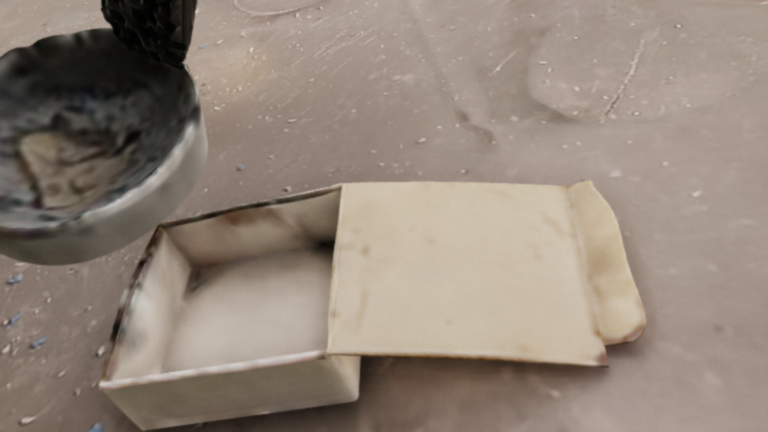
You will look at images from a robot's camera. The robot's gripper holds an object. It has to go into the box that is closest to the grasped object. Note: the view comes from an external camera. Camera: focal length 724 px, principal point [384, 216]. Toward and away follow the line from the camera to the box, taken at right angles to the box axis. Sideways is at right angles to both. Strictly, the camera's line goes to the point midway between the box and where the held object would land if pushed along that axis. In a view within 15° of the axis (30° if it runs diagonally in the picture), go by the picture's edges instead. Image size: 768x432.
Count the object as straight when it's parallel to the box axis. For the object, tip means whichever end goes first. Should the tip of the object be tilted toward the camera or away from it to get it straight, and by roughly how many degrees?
Toward the camera, 18°
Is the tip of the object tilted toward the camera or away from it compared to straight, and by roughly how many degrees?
Away from the camera, 18°
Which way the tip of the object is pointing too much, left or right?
It points too much to the left.
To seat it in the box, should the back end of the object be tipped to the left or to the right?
left
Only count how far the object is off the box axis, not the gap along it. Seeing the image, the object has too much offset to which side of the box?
The left
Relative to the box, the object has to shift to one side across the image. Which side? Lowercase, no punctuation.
right
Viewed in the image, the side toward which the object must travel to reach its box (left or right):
Right
